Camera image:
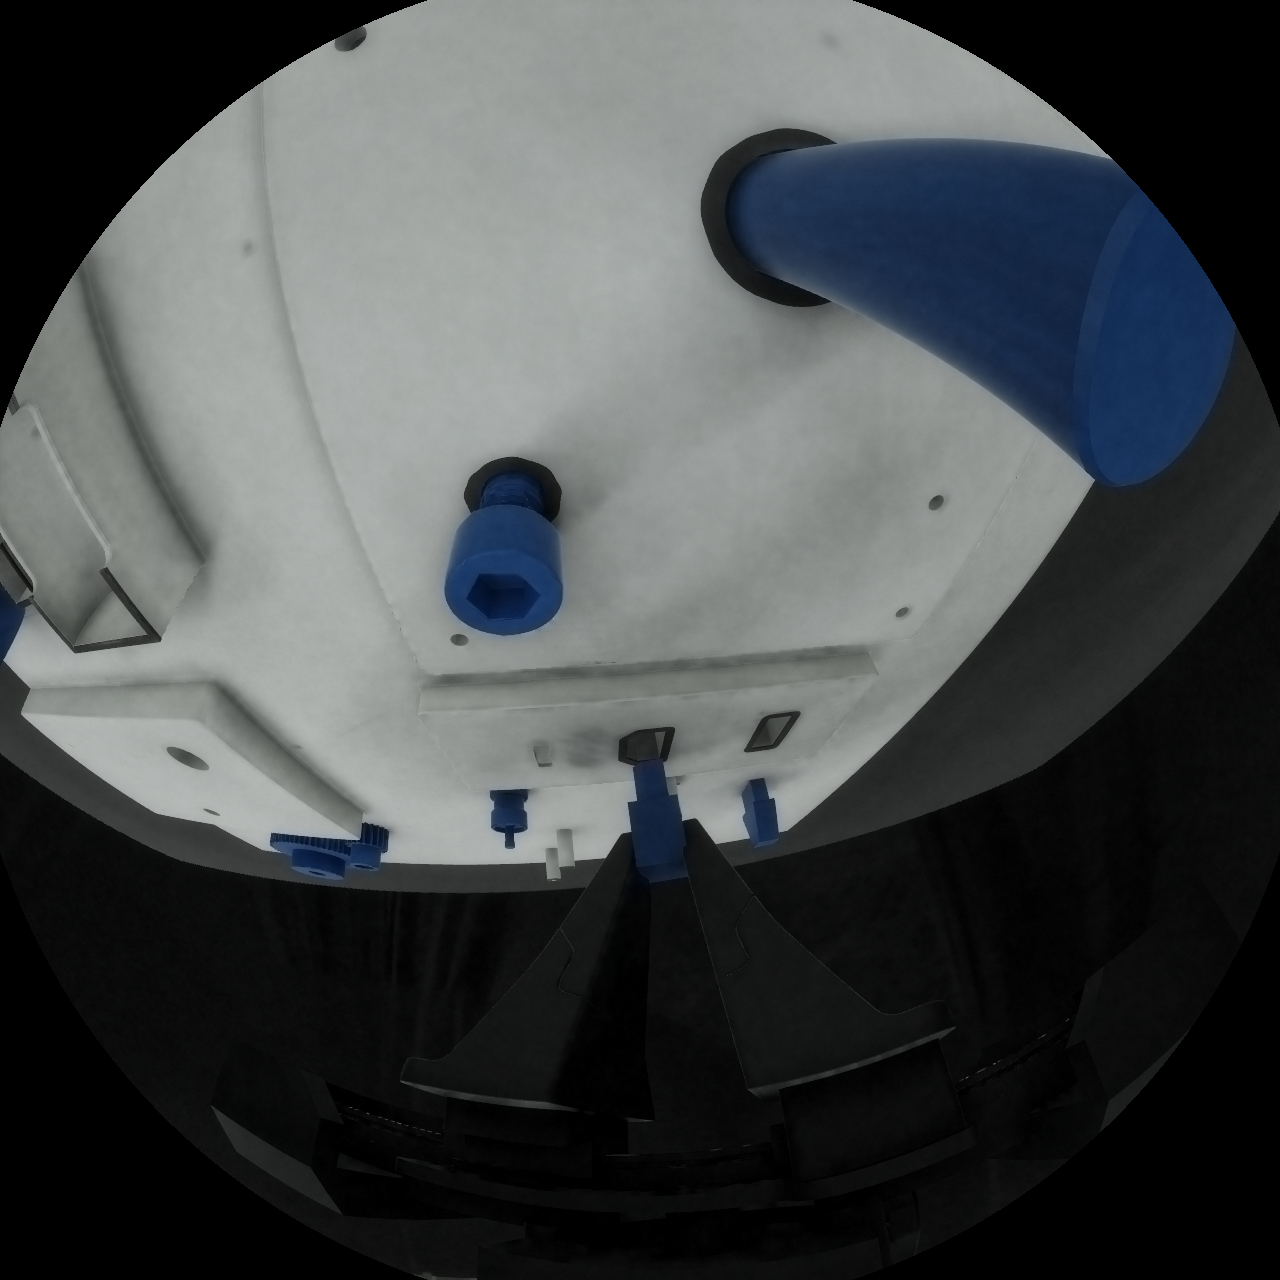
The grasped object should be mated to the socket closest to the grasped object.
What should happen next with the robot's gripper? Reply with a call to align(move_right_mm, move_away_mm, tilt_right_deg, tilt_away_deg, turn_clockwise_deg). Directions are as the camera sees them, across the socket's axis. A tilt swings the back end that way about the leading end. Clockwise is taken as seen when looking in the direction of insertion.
align(-0.3, -1.7, 0, 3, 8)
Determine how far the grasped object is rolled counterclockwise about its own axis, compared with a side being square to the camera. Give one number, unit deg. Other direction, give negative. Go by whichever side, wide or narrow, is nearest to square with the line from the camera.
2
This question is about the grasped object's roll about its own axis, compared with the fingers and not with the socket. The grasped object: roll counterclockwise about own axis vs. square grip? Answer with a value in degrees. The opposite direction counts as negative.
-7
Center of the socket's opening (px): (645, 748)
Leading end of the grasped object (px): (650, 774)
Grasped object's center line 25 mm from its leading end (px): (664, 863)
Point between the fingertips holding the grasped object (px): (666, 832)
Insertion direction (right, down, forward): [-0.13, -0.78, 0.61]
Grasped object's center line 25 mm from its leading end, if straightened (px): (664, 864)
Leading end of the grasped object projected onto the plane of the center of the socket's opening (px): (646, 750)
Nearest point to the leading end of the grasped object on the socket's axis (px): (648, 772)
